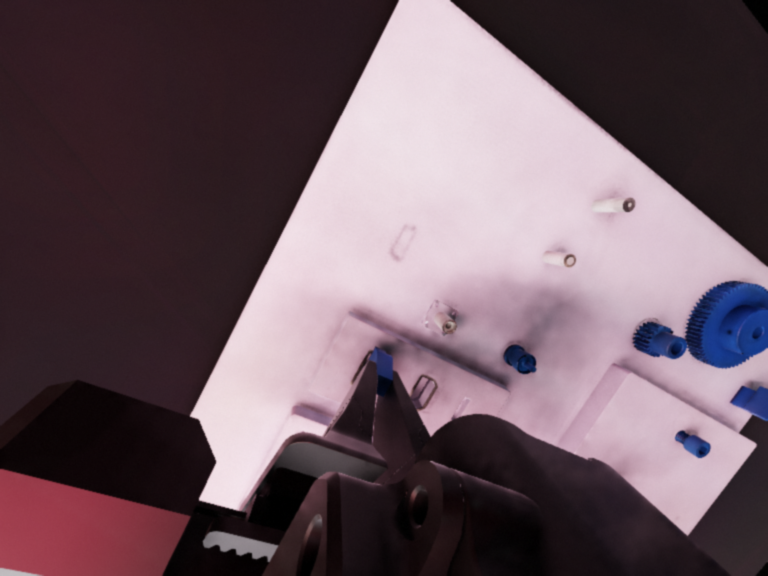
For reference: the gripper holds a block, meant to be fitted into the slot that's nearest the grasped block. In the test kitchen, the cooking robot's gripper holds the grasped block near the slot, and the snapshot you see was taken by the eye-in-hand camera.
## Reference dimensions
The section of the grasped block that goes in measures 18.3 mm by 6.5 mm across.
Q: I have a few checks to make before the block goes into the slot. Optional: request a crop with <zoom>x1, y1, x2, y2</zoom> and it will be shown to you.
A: <zoom>310, 320, 410, 420</zoom>
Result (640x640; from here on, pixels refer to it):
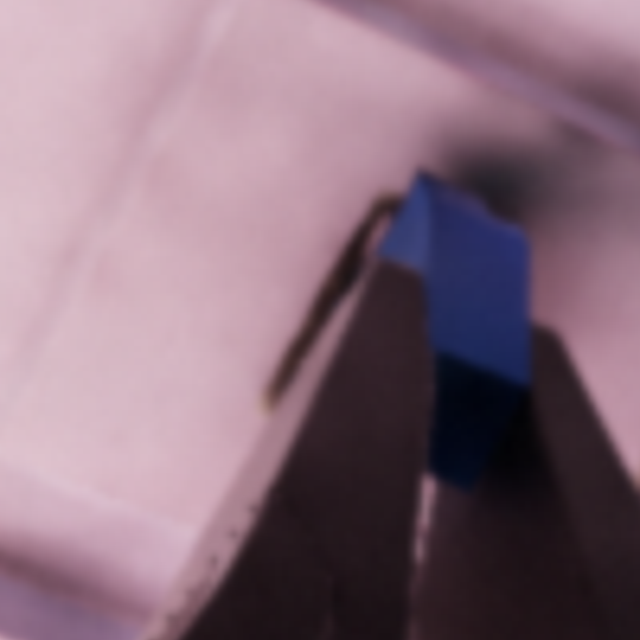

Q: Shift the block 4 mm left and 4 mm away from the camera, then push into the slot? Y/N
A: Yes. It's already straight, so go ahead.
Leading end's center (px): [402, 271]
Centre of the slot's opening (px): [375, 322]
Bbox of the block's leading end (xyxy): [323, 168, 482, 372]
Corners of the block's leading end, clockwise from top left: [418, 168], [482, 196], [388, 372], [323, 346]
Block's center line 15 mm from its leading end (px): [428, 350]
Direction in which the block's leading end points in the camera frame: [-0.17, -0.20, 0.96]
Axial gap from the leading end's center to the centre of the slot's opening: 1 mm
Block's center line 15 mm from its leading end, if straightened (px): [427, 352]
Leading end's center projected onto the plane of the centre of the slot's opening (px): [401, 267]
